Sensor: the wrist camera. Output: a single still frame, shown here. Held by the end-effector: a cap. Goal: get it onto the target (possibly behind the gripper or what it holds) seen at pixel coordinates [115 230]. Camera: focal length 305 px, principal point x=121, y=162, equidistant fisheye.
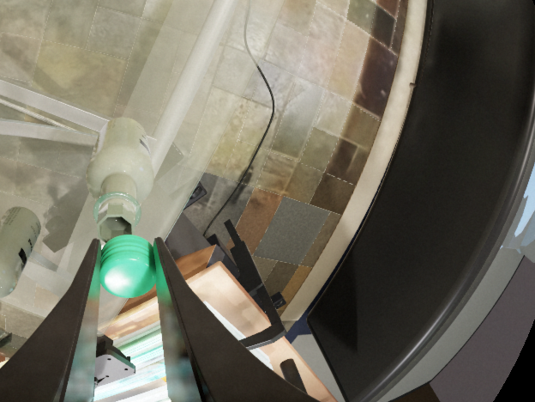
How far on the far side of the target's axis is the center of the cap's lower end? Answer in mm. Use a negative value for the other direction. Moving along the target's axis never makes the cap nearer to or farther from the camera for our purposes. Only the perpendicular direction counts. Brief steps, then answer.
Leading end at x=127, y=256, target at x=115, y=230
Gap along the axis ≈ 15.2 mm
Pushed straight on, it lands at x=128, y=238
Its miss has a component of 7.1 px away from the camera
Scale that way ≈ 1.62 px/mm
Offset = 7.1 / 1.62 = 4.4 mm
Final answer: 4.4
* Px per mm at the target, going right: 2.0
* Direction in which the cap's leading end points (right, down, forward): [0.01, -0.37, 0.93]
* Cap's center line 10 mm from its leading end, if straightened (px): x=127, y=270
